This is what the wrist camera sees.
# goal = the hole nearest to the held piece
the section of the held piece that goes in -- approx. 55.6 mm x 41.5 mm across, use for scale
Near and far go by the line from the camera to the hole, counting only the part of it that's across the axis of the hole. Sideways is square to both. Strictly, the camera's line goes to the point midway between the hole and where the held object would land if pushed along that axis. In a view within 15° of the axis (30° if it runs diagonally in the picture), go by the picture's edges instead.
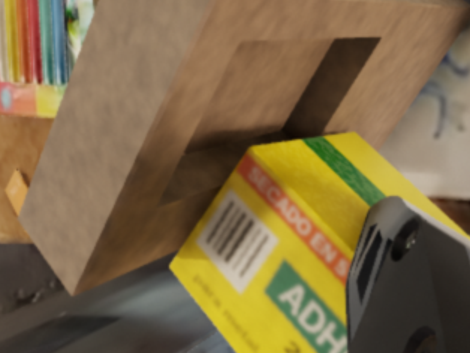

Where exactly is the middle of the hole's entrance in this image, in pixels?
(282, 112)
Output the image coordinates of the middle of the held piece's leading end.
(269, 189)
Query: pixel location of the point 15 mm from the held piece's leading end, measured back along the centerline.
(305, 226)
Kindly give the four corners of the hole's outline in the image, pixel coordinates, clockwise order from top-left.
(240, 41), (382, 36), (307, 155), (155, 208)
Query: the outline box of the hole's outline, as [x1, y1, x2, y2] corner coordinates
[155, 36, 382, 208]
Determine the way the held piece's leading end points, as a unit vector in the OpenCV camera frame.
[-0.70, -0.60, 0.38]
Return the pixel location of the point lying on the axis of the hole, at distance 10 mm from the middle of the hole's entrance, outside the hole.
(310, 139)
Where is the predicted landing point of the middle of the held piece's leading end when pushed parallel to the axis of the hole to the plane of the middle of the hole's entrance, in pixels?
(267, 187)
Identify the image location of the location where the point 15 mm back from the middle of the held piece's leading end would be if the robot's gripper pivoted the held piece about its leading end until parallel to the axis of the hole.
(305, 226)
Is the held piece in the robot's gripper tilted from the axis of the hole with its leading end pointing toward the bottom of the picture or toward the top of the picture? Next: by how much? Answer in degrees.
0.3° down
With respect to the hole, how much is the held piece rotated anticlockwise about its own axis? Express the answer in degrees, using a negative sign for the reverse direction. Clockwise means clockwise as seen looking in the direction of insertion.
-6.7
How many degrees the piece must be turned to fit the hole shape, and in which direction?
6.7° counterclockwise
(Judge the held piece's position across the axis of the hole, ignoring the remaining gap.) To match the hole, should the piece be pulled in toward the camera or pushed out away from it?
Pulled in
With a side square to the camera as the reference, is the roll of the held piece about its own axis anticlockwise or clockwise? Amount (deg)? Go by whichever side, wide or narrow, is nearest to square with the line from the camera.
30.4° anticlockwise
